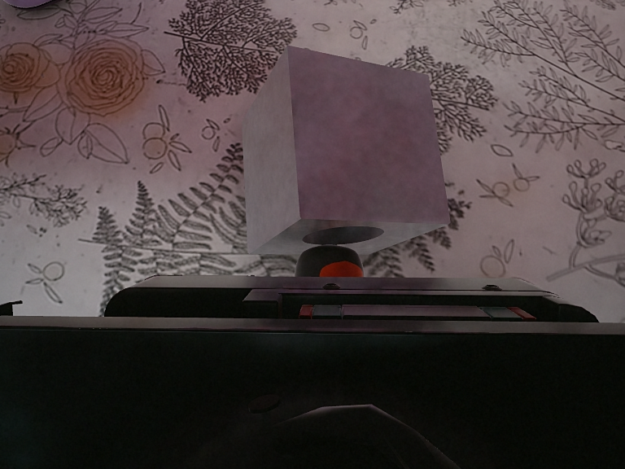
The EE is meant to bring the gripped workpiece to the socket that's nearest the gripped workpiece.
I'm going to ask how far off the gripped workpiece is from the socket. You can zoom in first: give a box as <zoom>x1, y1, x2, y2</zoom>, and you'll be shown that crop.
<zoom>230, 160, 420, 350</zoom>
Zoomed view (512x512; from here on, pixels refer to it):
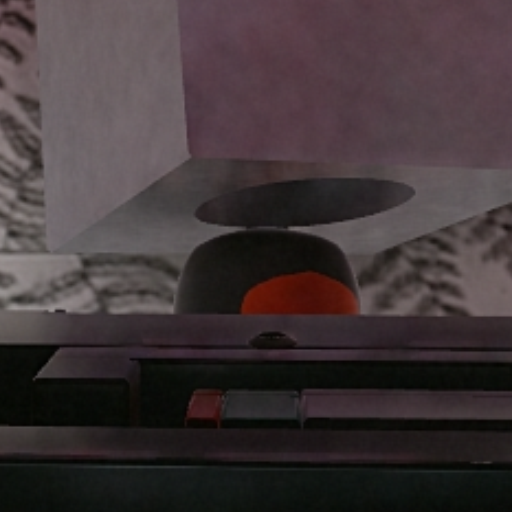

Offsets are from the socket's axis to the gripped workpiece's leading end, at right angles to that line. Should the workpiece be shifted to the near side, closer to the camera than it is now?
Yes

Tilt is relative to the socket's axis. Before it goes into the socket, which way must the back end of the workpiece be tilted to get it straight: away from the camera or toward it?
The back end must be tilted 2° away from the camera.

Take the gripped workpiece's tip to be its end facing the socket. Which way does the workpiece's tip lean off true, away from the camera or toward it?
Away

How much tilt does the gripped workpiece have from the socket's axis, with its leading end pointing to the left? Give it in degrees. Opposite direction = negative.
-4

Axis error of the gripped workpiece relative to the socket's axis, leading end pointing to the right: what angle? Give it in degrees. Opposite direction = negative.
4
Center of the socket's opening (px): [303, 204]
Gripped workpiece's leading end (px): [265, 232]
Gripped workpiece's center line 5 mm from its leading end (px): [266, 272]
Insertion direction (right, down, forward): [-0.08, -0.97, 0.22]
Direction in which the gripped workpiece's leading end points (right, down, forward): [0.00, -0.97, 0.25]
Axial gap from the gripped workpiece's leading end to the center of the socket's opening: 2 mm
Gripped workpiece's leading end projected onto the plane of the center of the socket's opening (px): [263, 212]
